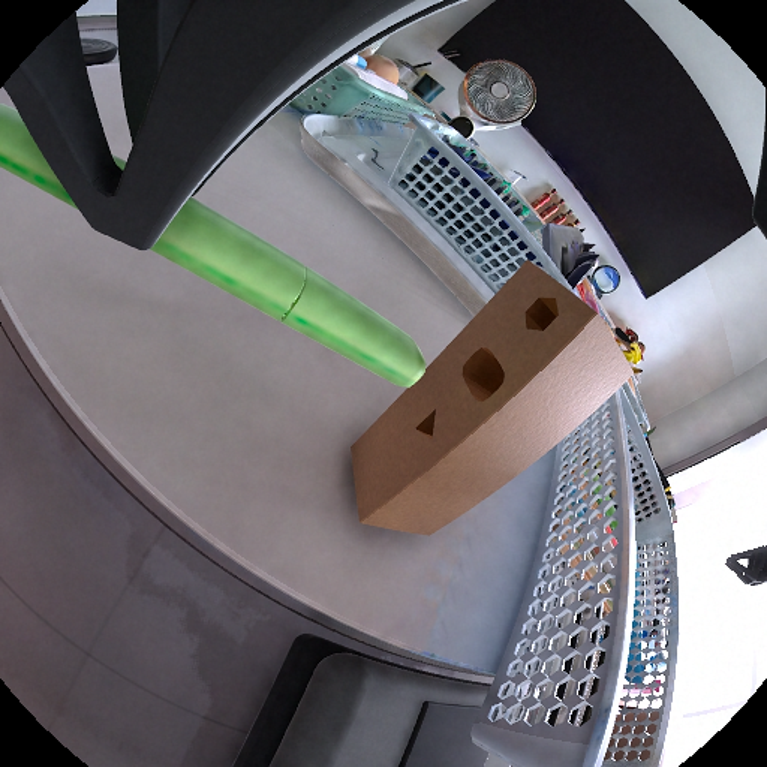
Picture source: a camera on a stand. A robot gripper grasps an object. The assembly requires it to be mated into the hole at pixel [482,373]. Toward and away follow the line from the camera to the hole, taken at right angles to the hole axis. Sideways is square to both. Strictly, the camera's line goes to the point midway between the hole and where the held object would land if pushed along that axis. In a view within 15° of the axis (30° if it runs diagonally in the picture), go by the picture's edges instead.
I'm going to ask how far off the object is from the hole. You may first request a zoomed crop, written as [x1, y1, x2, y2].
[190, 140, 610, 560]
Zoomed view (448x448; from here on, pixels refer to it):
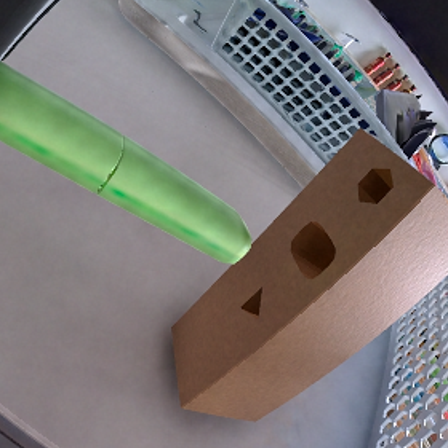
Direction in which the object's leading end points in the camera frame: [0.74, 0.41, 0.54]

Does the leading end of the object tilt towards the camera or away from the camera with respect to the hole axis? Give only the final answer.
Away

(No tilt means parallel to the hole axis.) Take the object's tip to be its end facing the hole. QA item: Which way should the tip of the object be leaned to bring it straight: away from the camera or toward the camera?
The tip should be leaned 3.6° toward the camera.
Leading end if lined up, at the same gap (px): (259, 214)

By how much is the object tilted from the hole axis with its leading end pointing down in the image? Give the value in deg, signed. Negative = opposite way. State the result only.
2.4

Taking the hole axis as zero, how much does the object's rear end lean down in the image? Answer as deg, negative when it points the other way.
-2.4
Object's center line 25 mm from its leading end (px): (157, 191)
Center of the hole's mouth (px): (311, 249)
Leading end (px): (238, 241)

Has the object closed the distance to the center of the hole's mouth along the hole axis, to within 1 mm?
No

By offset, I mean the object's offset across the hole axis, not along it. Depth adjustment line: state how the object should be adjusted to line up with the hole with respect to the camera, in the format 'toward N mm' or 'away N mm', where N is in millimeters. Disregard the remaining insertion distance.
toward 2 mm

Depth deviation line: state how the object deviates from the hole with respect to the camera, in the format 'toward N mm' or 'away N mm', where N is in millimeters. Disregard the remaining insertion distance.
away 2 mm
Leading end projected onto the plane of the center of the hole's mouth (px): (291, 272)
